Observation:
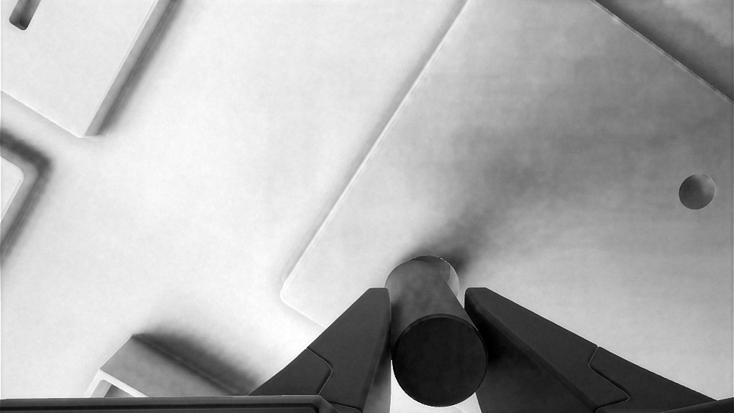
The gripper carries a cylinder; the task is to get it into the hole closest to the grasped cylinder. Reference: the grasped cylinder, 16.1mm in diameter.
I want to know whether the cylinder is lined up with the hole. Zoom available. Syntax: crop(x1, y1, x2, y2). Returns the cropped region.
crop(340, 193, 560, 413)
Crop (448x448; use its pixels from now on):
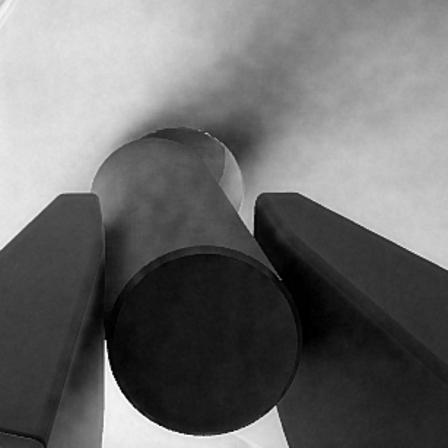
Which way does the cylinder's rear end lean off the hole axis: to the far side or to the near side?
Near side
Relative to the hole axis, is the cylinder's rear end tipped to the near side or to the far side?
Near side
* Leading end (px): (153, 199)
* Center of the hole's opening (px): (177, 191)
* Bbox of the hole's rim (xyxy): [112, 128, 242, 251]
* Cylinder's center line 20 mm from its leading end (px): (168, 243)
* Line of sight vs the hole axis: 20°
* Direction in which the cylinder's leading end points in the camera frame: [0.00, -0.08, 1.00]
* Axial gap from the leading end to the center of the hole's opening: 2.0 mm
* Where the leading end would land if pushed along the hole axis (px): (151, 194)
